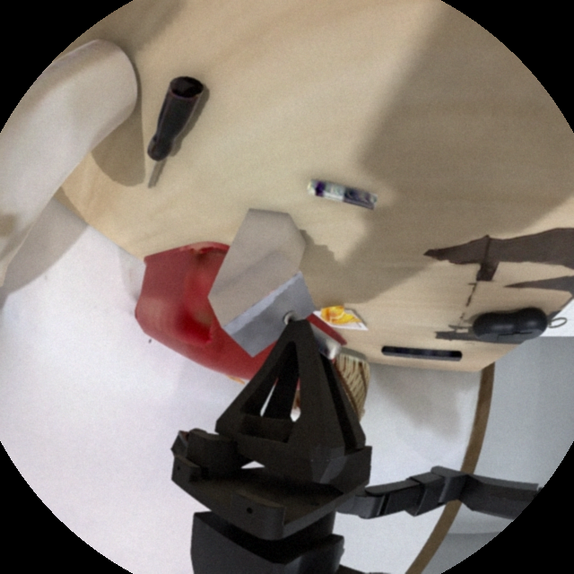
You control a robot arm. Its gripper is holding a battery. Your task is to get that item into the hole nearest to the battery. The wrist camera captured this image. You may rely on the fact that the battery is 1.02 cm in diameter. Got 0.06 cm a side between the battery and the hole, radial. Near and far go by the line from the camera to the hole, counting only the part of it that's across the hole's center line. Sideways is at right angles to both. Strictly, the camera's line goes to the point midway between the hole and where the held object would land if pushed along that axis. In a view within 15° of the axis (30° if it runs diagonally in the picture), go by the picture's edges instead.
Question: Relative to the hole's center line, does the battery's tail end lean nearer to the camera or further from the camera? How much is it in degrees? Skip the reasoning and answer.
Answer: nearer, 7 degrees
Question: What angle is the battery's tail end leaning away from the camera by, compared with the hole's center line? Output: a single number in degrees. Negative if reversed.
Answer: -7
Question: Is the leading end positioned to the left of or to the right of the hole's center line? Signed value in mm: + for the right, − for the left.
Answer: 0
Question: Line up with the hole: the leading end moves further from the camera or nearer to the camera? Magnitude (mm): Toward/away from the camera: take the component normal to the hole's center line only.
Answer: 0 mm
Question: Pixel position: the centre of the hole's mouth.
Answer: [289, 317]
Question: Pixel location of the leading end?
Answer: [289, 317]
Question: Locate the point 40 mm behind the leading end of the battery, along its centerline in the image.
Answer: [330, 348]
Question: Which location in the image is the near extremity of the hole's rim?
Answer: [285, 313]
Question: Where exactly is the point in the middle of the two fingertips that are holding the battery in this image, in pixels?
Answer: [303, 324]
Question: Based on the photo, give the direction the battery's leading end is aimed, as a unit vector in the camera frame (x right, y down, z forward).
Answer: [-0.55, -0.34, 0.76]
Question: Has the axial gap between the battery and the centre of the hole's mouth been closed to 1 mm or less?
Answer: yes
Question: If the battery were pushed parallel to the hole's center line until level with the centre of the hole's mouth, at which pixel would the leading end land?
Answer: [289, 317]
